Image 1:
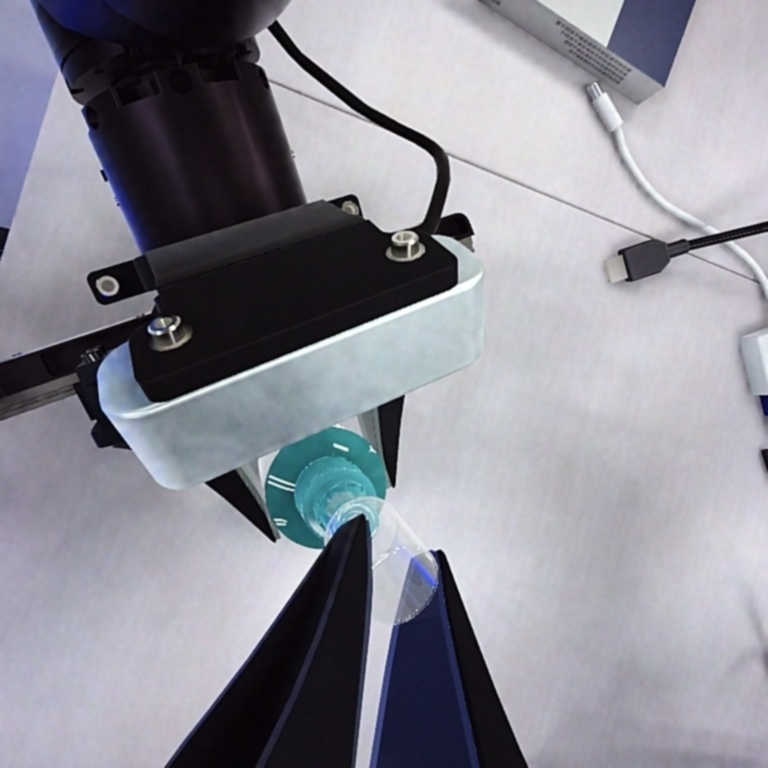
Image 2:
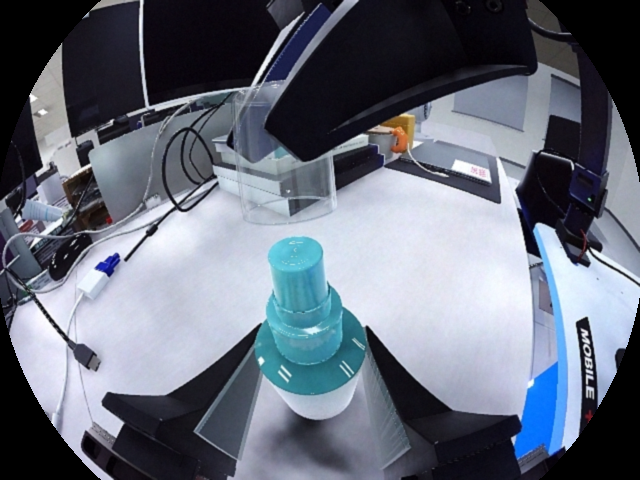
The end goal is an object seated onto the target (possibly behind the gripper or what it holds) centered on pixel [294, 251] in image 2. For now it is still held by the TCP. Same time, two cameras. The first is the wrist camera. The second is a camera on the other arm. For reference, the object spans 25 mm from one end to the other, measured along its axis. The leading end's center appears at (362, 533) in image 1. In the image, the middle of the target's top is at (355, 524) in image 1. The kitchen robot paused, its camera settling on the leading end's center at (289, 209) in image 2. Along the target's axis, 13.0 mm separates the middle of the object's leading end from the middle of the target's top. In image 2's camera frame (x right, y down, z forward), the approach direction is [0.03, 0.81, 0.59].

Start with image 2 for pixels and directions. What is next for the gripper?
Swing the object's rear end 12° toward the camera, pivoting on its leading end. Shift the object 1.7 mm away from the camera. Then guide it straight on.
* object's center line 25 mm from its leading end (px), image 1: (400, 586)
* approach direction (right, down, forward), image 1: [-0.26, -0.02, 0.97]
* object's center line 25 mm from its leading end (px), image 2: (278, 93)
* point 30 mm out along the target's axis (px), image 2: (281, 129)
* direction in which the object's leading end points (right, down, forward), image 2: [0.07, 0.91, 0.40]
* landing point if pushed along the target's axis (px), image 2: (295, 255)
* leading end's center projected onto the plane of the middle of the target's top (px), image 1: (352, 519)
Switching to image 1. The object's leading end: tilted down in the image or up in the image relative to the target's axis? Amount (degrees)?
up, 10°
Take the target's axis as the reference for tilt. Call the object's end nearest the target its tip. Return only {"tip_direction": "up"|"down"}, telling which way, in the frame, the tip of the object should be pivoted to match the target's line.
{"tip_direction": "down"}
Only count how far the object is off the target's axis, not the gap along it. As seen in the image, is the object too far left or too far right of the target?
Too far left
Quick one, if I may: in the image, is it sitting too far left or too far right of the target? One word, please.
left
